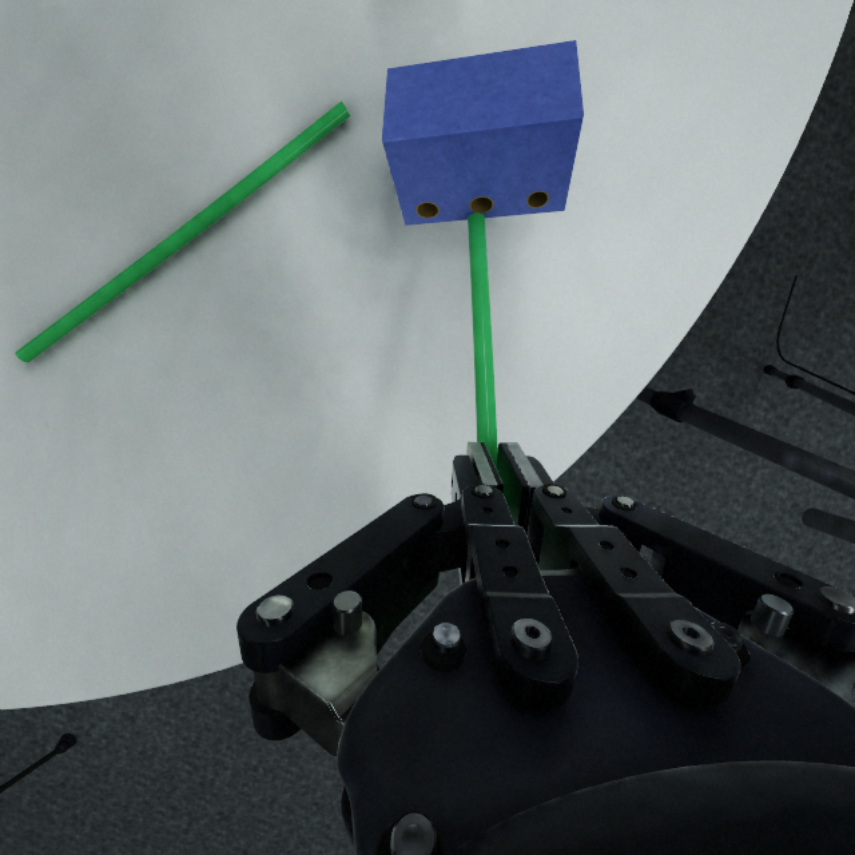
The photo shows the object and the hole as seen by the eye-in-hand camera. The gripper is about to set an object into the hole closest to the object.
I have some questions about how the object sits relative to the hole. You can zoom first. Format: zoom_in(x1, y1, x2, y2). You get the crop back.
zoom_in(430, 150, 570, 290)
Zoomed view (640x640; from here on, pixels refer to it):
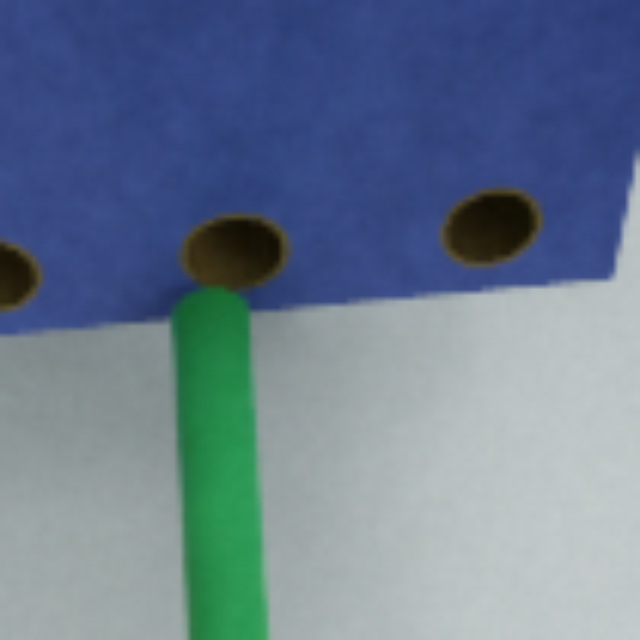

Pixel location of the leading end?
[210, 316]

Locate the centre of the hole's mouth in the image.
[234, 253]

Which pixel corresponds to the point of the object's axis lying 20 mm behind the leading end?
[215, 461]

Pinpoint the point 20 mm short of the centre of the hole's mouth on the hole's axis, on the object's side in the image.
[235, 406]

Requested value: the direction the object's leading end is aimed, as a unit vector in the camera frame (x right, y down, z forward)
[0.01, -0.94, 0.33]

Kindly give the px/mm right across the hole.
9.3

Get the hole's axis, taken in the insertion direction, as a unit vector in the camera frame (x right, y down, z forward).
[0.03, -0.96, 0.29]

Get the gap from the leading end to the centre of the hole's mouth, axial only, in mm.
2.5

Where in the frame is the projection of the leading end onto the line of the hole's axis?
[234, 272]

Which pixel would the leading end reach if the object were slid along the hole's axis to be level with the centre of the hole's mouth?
[209, 298]

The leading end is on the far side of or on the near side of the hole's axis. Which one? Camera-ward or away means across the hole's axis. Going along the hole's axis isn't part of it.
Far side

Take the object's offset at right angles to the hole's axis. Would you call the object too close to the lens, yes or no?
No
